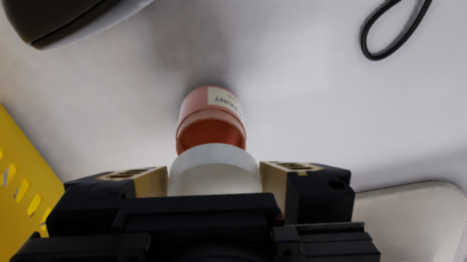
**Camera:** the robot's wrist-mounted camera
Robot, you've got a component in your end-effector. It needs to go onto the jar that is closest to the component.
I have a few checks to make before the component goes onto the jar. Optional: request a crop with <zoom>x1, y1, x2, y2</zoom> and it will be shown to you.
<zoom>120, 60, 300, 240</zoom>
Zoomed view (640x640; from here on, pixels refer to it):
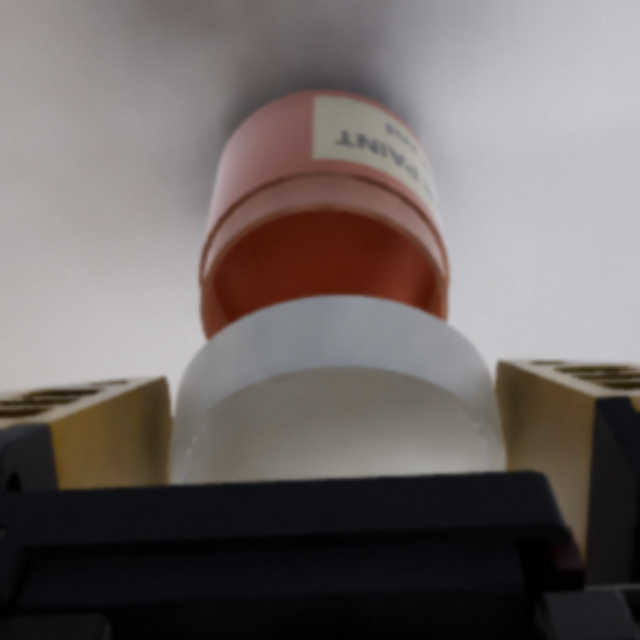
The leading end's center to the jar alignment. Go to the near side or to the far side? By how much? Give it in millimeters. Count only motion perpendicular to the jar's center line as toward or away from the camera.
near side, 0.4 mm
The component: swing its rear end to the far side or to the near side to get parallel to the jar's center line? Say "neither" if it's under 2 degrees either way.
near side
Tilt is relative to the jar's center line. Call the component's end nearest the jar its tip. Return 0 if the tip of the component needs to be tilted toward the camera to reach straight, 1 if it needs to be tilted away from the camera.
1
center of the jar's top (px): (325,312)
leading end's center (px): (337,411)
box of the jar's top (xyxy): [198, 202, 448, 409]
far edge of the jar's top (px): (326,409)
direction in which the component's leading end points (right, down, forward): [-0.07, -0.63, 0.77]
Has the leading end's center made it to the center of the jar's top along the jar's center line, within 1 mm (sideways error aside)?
no
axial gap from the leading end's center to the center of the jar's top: 30.1 mm
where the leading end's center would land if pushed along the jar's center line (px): (336,313)
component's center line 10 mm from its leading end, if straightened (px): (337,450)
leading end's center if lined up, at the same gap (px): (325,409)
